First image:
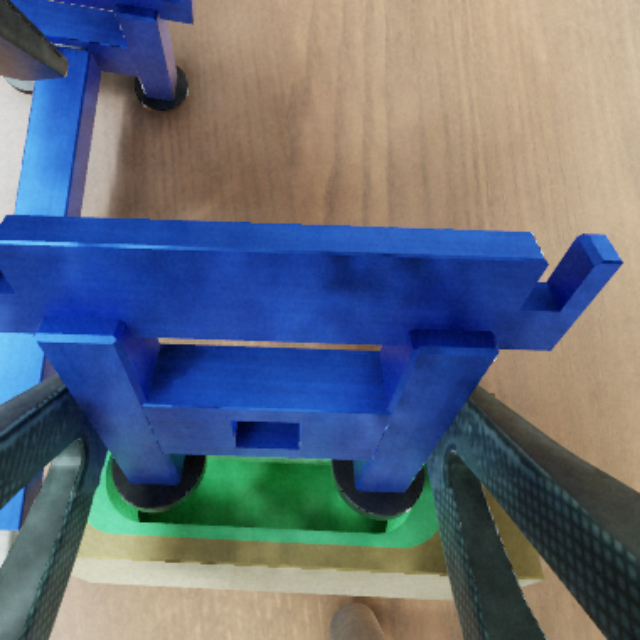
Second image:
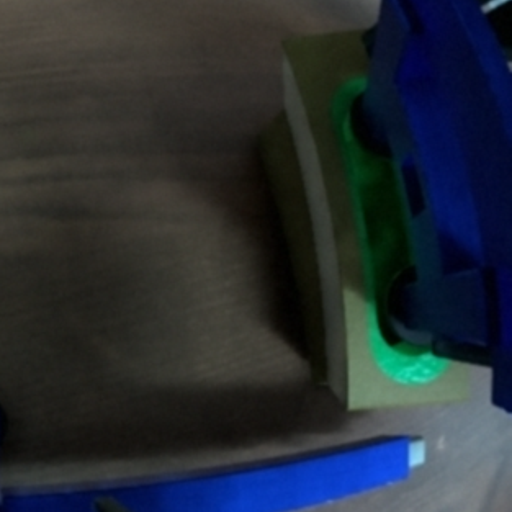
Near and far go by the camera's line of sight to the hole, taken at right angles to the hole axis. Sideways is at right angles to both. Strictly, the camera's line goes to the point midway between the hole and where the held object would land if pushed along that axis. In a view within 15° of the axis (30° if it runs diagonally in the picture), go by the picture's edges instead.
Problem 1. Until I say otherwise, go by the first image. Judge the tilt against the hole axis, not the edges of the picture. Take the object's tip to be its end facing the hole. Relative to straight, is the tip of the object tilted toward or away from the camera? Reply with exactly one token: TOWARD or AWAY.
TOWARD
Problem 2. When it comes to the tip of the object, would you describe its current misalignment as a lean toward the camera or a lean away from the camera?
Toward
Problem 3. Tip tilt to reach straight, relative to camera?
3° away from the camera.
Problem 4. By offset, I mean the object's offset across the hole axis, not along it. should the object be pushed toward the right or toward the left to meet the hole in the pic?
toward the left
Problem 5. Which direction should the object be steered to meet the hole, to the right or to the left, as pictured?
It should be steered to the left.
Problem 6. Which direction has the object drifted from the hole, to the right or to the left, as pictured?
It has drifted to the right.
